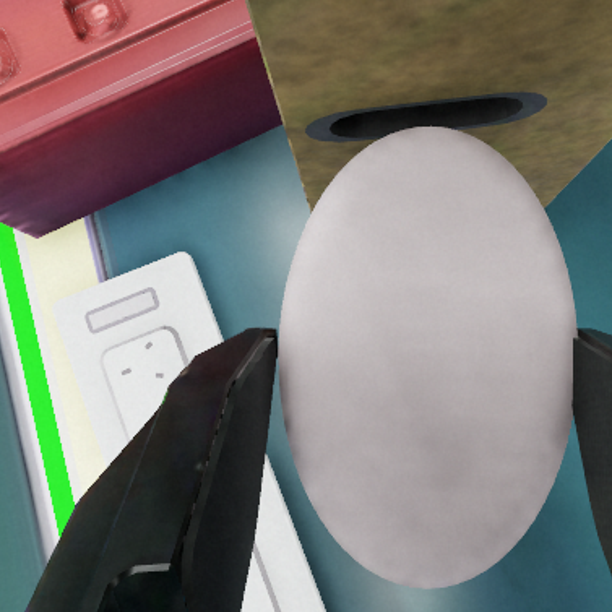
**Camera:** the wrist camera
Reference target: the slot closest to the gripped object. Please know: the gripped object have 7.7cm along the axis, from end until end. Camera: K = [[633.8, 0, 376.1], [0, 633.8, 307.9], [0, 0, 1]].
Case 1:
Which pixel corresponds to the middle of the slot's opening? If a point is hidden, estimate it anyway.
(426, 118)

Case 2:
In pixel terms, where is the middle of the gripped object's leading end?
(430, 126)

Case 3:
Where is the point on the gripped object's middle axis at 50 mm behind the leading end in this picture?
(427, 421)

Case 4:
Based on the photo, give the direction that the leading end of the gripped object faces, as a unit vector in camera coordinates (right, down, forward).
[0.02, -1.00, 0.06]

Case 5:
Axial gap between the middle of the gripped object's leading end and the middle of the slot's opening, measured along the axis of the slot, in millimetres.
7 mm

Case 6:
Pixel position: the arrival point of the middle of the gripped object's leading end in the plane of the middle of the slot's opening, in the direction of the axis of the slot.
(425, 90)

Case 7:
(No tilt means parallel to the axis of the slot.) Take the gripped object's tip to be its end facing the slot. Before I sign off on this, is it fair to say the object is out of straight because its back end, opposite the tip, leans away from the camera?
Yes

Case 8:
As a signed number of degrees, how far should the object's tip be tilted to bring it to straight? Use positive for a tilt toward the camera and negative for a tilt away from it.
-3°

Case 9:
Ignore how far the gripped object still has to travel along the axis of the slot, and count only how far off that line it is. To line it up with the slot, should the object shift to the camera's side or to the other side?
the other side

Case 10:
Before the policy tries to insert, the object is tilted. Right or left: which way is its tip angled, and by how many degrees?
Right, 8 degrees

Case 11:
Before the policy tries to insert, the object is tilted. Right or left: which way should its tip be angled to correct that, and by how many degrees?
Left, 8 degrees
